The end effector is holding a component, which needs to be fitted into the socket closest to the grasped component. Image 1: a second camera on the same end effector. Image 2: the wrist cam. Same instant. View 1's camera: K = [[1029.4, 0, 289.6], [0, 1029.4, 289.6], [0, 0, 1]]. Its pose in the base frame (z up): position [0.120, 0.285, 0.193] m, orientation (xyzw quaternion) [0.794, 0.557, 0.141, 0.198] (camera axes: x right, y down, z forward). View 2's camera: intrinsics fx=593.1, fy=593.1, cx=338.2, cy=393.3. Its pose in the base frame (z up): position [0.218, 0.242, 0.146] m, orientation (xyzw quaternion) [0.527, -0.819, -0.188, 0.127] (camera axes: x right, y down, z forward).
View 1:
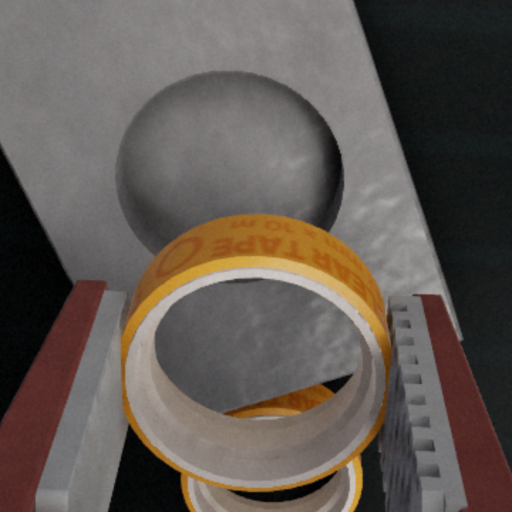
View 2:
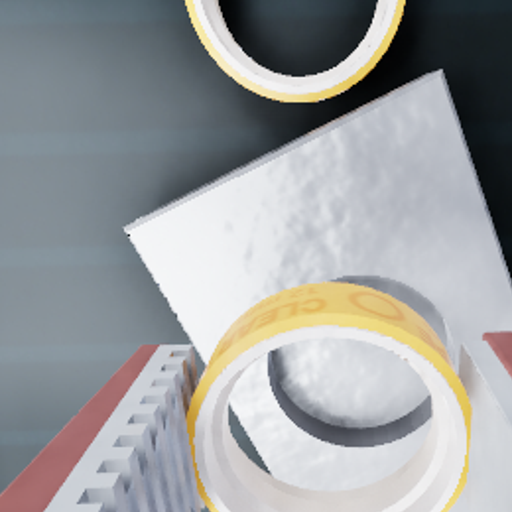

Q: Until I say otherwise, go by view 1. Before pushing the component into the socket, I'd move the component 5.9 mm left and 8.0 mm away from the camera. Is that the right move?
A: No. That move goes the wrong way. Shift the component 5.9 mm left and 8.0 mm towards the camera. Then push it straight in.
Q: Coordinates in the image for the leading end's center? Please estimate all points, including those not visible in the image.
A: (258,329)
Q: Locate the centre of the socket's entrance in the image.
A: (229,182)
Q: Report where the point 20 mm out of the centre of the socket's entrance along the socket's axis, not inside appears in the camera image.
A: (223,237)
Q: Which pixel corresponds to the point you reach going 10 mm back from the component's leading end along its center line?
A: (256,369)
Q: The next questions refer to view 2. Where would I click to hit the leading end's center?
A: (330,402)
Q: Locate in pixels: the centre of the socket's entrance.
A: (360,367)
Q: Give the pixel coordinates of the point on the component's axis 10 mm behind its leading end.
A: (330,440)
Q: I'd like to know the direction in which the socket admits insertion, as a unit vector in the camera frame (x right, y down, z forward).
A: [-0.01, -0.44, 0.90]
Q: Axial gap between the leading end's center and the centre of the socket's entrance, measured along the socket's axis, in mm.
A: 30.7 mm
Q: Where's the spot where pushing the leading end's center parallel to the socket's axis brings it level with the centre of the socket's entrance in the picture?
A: (330,327)
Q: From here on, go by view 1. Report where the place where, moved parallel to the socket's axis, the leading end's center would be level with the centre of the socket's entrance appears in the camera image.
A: (262,232)
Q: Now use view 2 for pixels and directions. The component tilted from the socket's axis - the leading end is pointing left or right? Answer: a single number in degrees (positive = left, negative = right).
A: 0
